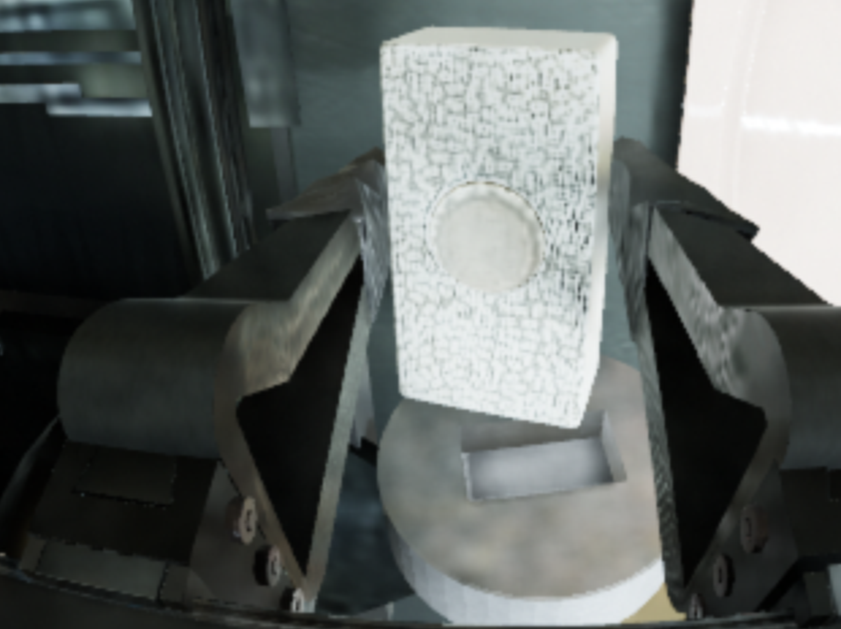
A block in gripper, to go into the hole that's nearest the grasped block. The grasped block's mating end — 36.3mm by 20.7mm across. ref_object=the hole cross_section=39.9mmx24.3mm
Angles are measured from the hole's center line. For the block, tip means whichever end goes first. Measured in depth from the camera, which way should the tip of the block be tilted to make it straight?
Away from the camera

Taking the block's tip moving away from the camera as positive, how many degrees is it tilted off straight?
-11.3°

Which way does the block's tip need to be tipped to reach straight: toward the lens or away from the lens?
Away from the lens, by 11.3°.

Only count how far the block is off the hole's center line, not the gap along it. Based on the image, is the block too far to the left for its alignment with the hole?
Yes

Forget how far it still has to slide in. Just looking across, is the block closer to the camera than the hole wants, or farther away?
closer

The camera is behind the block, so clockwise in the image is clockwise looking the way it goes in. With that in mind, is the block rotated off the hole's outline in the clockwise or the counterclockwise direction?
It's rotated off in the clockwise direction.

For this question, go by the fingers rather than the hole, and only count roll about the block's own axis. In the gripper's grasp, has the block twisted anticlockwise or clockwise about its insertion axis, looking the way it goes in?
Clockwise
